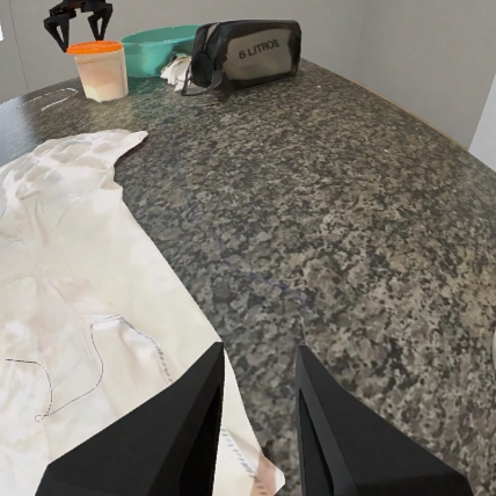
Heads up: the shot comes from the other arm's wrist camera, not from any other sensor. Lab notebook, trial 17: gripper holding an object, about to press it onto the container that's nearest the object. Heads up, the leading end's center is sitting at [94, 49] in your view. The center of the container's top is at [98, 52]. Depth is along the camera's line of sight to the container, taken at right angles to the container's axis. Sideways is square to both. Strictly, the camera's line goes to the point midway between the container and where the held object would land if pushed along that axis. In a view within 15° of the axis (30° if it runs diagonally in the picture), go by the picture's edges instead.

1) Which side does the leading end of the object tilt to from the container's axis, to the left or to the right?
left
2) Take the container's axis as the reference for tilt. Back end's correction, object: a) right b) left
b
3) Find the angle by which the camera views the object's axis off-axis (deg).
82 degrees
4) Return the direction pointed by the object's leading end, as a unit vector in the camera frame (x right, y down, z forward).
[-0.18, 0.70, 0.69]
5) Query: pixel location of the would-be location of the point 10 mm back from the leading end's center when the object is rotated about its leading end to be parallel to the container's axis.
[93, 44]
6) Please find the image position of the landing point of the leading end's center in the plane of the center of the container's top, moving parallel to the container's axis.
[94, 54]
